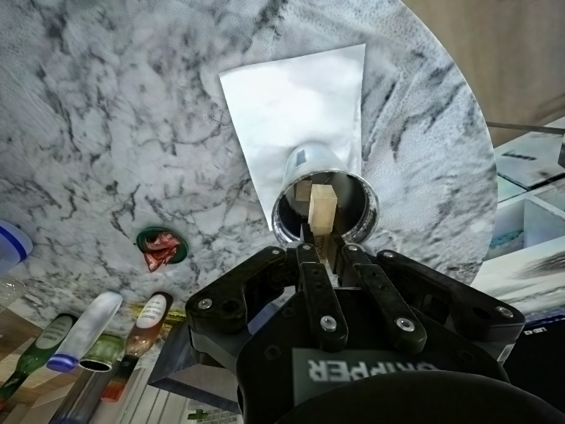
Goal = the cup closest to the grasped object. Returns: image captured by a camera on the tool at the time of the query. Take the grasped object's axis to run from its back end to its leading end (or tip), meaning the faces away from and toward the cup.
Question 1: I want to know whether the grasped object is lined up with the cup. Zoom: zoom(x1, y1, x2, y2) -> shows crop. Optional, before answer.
zoom(220, 60, 470, 310)
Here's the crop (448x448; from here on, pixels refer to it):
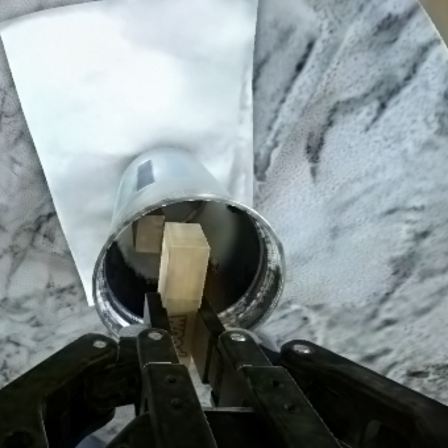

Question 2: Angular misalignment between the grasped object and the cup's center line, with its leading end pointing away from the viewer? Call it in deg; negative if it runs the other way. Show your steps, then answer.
If it were straight, the grasped object would be seen about 39° from end-on
It's seen about 32° from end-on
Its back end leans 39 - 32 = 7° toward the viewer, so its leading end points away from the viewer
Answer: 7

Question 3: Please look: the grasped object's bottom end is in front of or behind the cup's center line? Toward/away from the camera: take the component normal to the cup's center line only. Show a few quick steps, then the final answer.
Leading end at [172, 297], cup at [187, 289]
Gap along the axis ≈ 10.9 mm
Pushed straight in, it lands at [170, 283]
Its miss has a component of 8.7 px toward the viewer
Scale that way ≈ 1.61 px/mm
Offset = 8.7 / 1.61 = 5.4 mm
Answer: in front
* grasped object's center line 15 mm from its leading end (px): [175, 316]
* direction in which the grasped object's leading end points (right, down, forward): [0.04, -0.47, 0.88]
